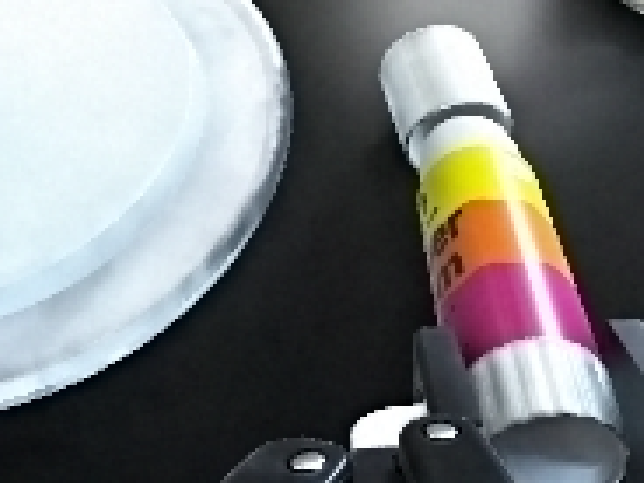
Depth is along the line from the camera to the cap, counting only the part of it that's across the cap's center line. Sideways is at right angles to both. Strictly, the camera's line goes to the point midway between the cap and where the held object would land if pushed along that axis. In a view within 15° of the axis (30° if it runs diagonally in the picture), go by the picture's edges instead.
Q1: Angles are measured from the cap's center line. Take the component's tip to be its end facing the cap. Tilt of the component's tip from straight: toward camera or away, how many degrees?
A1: Away, 22°
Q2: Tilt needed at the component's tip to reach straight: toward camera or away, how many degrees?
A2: Toward, 22°
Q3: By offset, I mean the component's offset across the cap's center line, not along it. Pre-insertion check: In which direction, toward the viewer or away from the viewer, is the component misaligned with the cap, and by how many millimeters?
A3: Toward the viewer, 3.0 mm
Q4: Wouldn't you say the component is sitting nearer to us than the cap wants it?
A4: Yes
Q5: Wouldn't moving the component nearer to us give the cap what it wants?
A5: No
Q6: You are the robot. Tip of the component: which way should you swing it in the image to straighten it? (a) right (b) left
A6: b
